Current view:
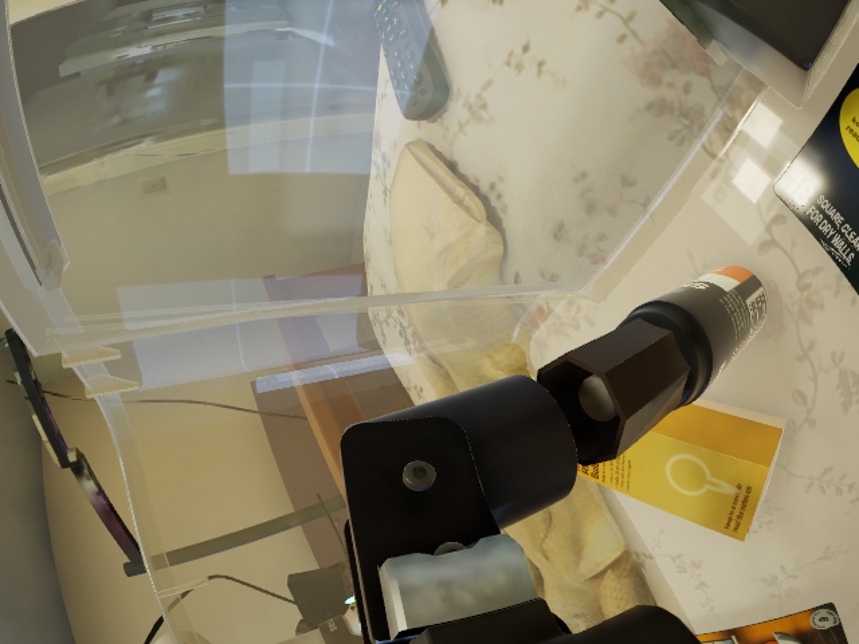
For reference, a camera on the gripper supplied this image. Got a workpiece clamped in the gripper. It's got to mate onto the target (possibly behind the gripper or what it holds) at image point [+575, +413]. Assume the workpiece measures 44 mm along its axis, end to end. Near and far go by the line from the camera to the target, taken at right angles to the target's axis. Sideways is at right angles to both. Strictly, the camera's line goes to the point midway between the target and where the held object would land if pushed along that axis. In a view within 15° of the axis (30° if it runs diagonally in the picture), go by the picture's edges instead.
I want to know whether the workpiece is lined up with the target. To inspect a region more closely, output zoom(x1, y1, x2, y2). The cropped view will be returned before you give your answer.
zoom(440, 220, 730, 510)
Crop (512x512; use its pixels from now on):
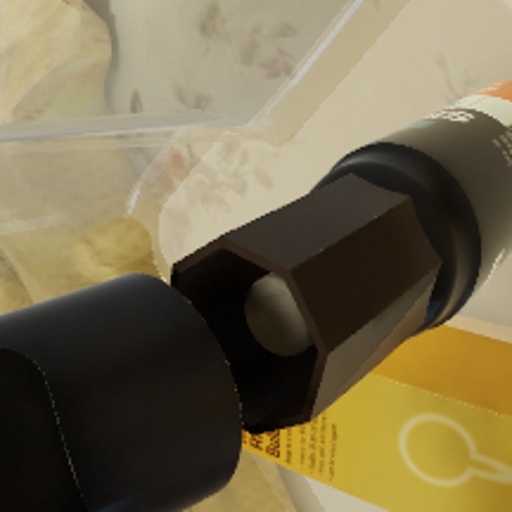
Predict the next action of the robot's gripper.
Swing the workpiece's tail end 5° toward the bottom of the picture and 4° to the near side, pivoting on its leading end. Shift the workpiece 13.6 mm to the near side. Then guide it straight on.
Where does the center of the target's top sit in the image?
(239, 341)
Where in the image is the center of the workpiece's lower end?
(161, 387)
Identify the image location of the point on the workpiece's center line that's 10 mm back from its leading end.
(103, 412)
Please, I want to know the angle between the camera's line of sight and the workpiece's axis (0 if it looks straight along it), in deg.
59
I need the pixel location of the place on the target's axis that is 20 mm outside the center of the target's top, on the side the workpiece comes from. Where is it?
(127, 405)
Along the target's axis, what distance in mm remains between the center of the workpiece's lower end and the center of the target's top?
5.1 mm
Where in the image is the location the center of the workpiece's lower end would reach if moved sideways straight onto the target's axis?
(214, 356)
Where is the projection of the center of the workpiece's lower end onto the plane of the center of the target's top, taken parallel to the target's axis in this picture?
(186, 373)
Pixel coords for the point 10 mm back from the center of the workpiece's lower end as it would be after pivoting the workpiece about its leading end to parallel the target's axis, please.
(108, 417)
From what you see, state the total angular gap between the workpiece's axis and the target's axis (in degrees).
7
